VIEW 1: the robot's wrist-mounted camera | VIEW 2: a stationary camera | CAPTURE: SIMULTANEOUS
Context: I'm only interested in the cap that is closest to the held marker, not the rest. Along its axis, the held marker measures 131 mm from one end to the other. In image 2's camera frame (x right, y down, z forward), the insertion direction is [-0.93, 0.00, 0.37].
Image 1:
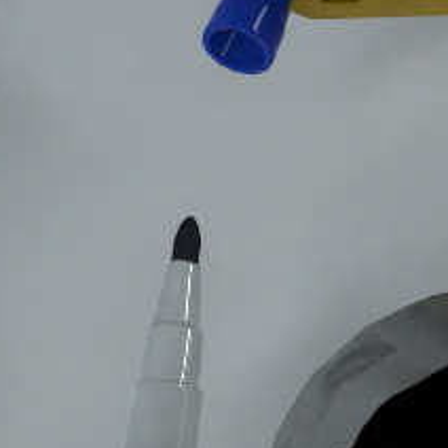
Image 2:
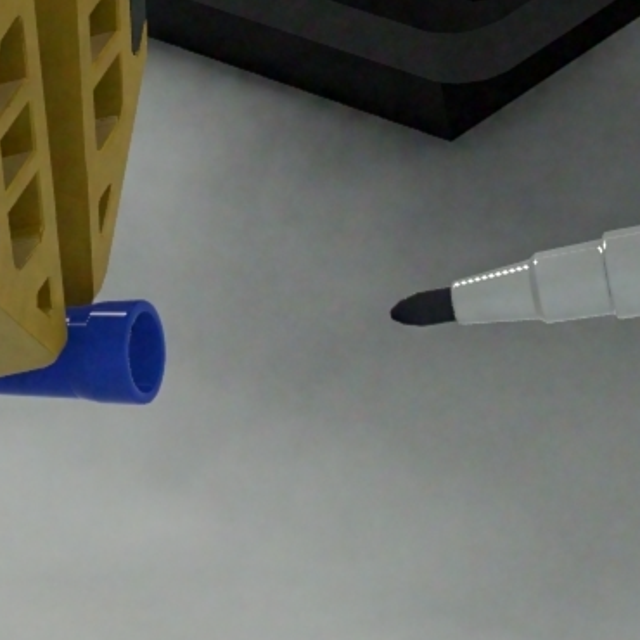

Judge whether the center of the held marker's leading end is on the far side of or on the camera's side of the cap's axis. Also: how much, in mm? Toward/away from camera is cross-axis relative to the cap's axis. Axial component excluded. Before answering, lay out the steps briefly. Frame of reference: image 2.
Image 2: leading end at (390, 314), cap at (145, 352)
Image 1: leading end at (190, 217), cap at (236, 50)
Let g be the gap along the axis, d the offset away from image 2's camera, and s the offset downward in image 2
s ≈ -4.7 mm
In image 2 it looks 31.7 mm out along the axis: 0.92 g + 0.4 d = 31.7
In image 1 it looks 4.5 mm across the axis (right is positive): 0.84 d - 0.54 s = 4.5
Solving: g = 33.4 mm, d = 2.3 mm
Answer: far side, 2.3 mm
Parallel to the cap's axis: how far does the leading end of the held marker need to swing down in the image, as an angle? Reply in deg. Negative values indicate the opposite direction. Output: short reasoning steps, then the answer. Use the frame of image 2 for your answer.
Leading end at (390, 314)
30 mm back along its center line: (618, 274)
If it were straight, that would be at (611, 312)
The difference has a component of 38.5 px up in the image
At about 7.82 px/mm, that's 38.5 / 7.82 = 4.9 mm
Its back end leans asin(4.9 / 30) = 9° that way, so its leading end points down in the image
Answer: -9
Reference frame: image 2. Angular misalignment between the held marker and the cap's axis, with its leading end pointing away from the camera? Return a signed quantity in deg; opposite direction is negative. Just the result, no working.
-12
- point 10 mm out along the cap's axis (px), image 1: (215, 96)
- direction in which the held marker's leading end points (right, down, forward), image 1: [0.15, -0.97, 0.21]
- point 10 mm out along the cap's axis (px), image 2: (215, 351)
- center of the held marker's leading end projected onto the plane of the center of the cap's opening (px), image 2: (152, 316)
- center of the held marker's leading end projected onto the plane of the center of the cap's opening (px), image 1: (263, 53)
